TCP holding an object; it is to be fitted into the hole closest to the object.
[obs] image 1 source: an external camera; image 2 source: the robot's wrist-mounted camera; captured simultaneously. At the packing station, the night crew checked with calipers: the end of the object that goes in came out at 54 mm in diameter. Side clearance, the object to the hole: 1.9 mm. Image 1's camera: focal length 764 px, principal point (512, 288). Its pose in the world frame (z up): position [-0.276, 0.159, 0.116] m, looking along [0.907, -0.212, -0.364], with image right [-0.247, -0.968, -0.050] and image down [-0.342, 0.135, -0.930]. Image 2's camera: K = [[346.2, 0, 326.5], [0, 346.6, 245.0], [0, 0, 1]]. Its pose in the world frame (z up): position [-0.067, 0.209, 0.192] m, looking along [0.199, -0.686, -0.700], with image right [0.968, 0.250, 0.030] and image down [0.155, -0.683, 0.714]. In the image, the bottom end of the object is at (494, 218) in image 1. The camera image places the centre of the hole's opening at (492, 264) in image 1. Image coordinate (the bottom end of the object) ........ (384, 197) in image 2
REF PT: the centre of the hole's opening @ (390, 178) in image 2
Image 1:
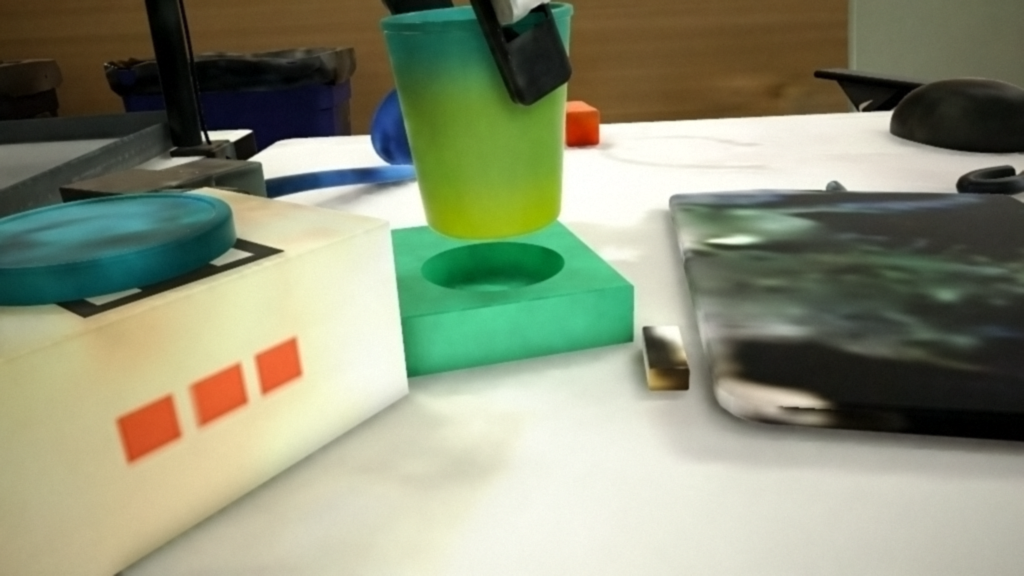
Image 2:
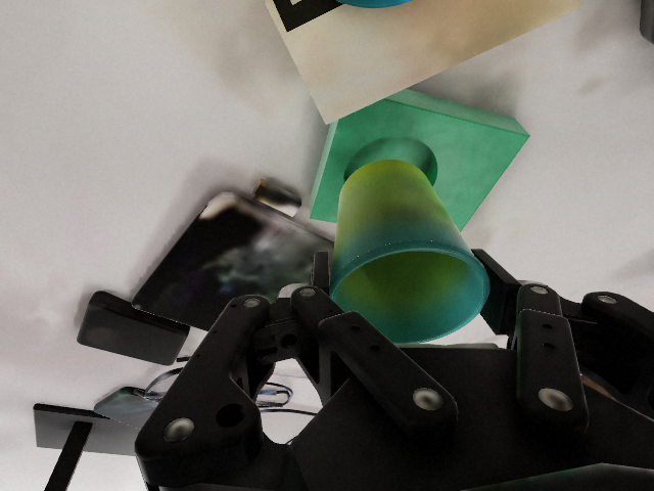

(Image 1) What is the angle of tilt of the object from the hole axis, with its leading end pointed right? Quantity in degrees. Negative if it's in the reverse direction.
1

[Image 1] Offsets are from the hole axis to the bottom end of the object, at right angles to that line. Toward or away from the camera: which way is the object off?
Toward the camera

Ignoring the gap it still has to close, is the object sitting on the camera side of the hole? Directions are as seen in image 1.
Yes

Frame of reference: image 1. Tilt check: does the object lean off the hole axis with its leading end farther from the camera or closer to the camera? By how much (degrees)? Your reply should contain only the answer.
farther, 2°

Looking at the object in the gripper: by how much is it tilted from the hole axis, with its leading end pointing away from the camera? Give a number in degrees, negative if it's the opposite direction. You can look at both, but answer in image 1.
2
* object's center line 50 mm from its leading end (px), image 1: (482, 85)
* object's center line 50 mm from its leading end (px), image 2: (397, 260)
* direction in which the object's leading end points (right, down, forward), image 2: [0.00, -0.69, 0.73]
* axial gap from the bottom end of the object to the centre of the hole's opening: 20.9 mm
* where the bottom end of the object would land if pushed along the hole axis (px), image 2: (379, 176)
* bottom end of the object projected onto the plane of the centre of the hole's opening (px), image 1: (497, 270)

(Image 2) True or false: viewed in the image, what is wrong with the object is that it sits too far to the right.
False

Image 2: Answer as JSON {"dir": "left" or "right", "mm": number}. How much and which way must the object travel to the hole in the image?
{"dir": "right", "mm": 6.1}

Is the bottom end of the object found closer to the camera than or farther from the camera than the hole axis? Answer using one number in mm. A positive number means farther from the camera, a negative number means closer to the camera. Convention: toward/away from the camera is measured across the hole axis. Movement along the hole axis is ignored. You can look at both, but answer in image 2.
-3.8

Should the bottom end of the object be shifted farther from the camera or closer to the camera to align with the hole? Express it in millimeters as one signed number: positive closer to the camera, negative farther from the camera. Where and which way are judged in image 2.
-3.8

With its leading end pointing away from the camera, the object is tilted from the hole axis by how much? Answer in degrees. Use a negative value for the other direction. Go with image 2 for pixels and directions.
3

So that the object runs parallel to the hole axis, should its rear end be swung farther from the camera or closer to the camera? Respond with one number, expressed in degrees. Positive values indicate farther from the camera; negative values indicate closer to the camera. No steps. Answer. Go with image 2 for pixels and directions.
3
